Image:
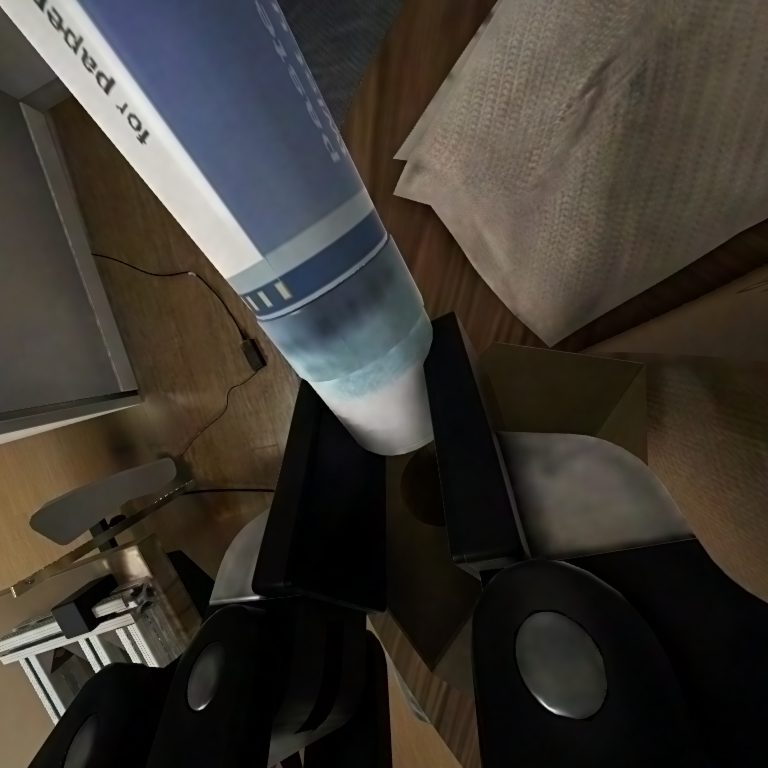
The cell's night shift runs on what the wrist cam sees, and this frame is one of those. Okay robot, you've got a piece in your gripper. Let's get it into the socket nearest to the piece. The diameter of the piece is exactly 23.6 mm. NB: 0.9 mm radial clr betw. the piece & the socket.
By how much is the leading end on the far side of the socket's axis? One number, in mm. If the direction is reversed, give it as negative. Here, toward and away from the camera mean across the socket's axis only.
-2.2
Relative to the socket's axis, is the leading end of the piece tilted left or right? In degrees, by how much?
right, 1°
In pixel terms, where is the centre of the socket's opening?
[446, 475]
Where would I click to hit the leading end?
[408, 411]
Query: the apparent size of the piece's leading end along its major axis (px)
115 px
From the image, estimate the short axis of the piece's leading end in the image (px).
72 px
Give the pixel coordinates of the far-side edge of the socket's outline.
[427, 443]
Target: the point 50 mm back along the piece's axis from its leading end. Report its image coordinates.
[224, 123]
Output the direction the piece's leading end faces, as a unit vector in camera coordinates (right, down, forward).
[0.46, 0.71, 0.53]
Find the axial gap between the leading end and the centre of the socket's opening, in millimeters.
25.2 mm
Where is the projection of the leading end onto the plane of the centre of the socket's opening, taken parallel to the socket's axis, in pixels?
[451, 481]
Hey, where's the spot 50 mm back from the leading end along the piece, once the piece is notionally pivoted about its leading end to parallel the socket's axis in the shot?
[230, 120]
